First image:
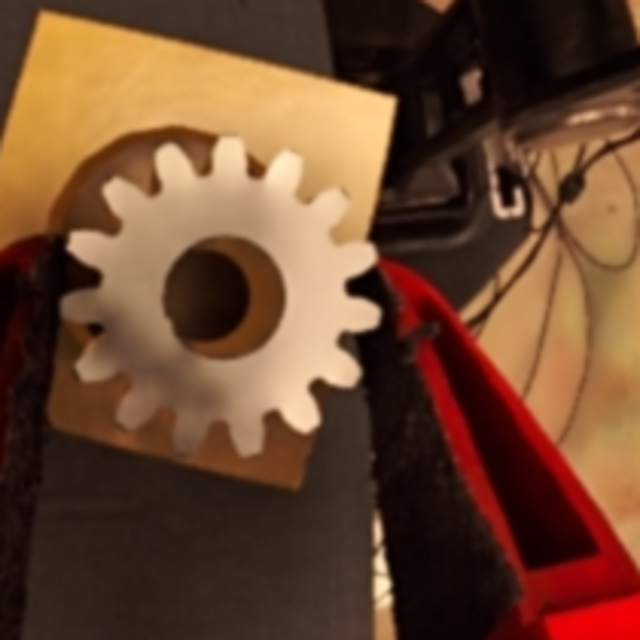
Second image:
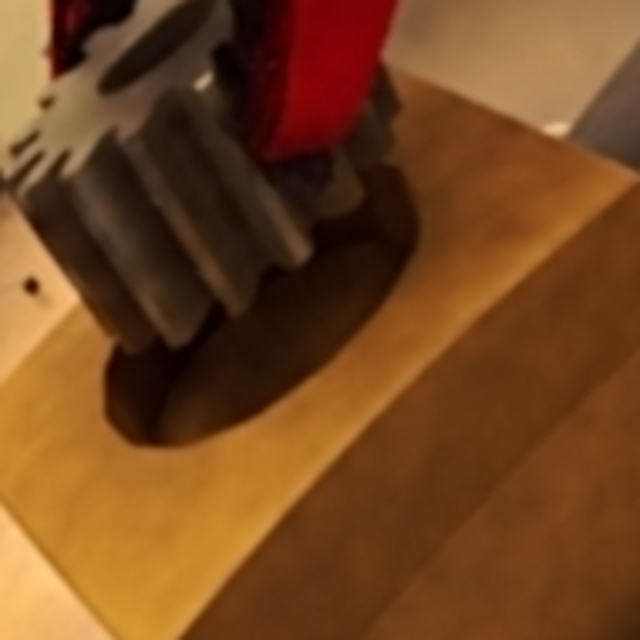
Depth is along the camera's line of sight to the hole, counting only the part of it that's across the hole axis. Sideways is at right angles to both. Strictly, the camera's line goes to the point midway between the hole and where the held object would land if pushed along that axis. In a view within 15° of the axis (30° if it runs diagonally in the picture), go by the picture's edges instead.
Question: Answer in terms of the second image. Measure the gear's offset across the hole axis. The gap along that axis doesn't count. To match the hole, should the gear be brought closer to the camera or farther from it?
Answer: Closer

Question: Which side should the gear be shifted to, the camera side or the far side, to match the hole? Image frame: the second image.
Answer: The camera side, 8.2 mm.

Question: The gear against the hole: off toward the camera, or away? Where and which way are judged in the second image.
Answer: away

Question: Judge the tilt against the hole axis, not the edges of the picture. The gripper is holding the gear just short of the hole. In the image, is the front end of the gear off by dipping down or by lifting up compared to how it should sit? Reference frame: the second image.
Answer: up

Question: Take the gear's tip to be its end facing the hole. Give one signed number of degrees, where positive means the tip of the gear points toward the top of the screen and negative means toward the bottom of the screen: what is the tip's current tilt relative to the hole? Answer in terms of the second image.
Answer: 5

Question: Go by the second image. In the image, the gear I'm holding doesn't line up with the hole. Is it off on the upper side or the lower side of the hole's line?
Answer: upper

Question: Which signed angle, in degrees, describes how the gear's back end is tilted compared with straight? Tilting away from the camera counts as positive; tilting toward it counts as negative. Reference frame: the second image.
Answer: +3°

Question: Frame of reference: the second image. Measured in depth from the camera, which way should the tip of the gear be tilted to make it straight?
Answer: Away from the camera

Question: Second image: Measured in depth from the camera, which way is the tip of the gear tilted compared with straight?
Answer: Toward the camera
